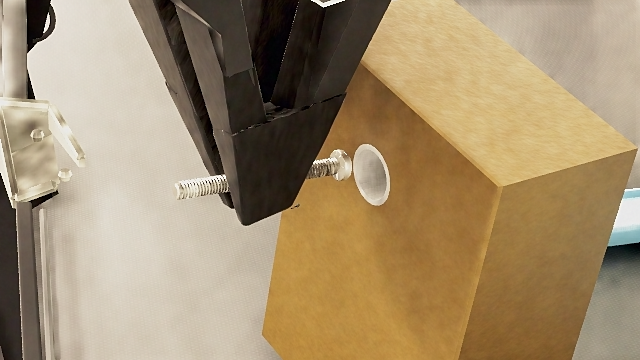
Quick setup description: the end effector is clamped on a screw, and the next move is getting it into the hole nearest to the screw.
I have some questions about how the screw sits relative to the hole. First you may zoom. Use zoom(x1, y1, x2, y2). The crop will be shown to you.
zoom(270, 80, 390, 200)
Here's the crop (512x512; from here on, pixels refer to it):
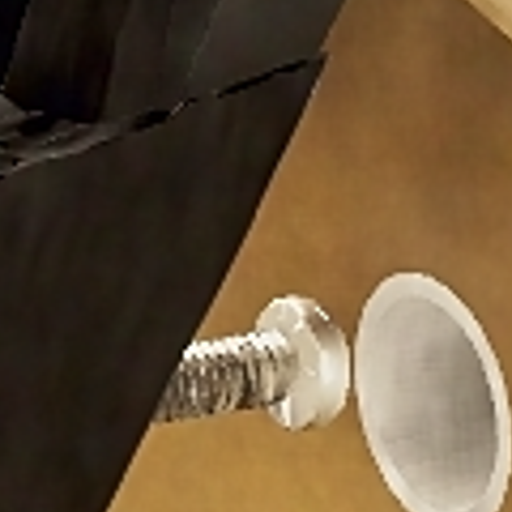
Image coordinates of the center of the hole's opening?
(432, 404)
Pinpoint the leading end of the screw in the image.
(329, 358)
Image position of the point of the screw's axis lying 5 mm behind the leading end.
(247, 371)
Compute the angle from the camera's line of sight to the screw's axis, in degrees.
60
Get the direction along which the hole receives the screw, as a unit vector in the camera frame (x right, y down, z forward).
[0.83, -0.22, 0.52]
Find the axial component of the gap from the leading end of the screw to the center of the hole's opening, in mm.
2.6
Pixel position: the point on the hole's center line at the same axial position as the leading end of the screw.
(391, 415)
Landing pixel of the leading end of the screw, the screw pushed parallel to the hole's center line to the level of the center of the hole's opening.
(369, 348)
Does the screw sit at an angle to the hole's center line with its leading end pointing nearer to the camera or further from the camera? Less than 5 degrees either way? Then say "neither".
neither
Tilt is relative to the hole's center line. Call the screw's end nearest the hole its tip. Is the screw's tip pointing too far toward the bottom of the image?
Yes
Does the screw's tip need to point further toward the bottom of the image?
No
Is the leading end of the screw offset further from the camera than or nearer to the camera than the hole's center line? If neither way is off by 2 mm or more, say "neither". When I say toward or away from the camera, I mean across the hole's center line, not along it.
Further
